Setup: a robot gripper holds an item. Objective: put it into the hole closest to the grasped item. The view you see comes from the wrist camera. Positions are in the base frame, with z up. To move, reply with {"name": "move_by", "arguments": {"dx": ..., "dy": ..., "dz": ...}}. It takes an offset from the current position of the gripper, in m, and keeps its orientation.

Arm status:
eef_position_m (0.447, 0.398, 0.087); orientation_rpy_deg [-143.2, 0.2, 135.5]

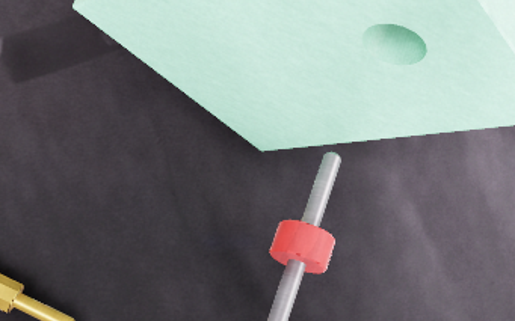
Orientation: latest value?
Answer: [-143.2, 0.2, 135.5]
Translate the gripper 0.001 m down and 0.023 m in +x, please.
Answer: {"name": "move_by", "arguments": {"dx": 0.023, "dy": 0.000, "dz": -0.001}}
